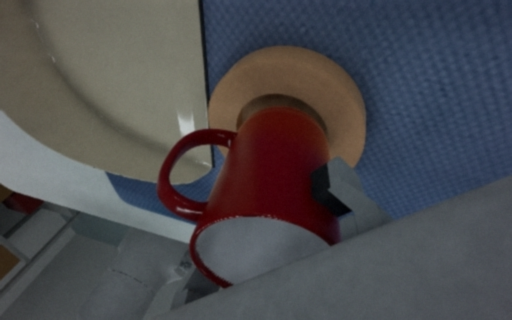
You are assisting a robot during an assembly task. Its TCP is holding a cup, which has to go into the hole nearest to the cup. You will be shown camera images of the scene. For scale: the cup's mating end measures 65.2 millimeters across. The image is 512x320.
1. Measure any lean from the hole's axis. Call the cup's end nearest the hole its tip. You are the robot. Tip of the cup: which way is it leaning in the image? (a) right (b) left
b
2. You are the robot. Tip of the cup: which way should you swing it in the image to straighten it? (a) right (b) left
a
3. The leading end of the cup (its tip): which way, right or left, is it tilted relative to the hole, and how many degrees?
Left, 8°
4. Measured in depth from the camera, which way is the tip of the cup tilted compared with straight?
Away from the camera
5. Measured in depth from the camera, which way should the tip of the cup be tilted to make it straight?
Toward the camera
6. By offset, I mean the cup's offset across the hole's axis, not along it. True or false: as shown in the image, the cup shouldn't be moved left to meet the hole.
False
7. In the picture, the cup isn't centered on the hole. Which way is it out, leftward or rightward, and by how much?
Rightward, 2.6 mm
